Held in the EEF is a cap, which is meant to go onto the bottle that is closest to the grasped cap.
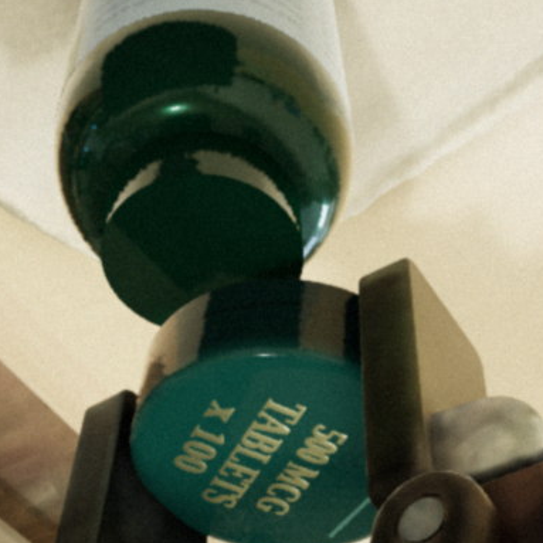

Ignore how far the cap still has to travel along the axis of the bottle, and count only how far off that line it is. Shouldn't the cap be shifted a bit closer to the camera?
Yes
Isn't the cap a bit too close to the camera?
No
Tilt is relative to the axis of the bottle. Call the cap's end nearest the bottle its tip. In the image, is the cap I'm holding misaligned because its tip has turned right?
Yes
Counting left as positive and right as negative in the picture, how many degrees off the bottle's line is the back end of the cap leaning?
5.5°
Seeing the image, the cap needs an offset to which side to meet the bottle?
The left
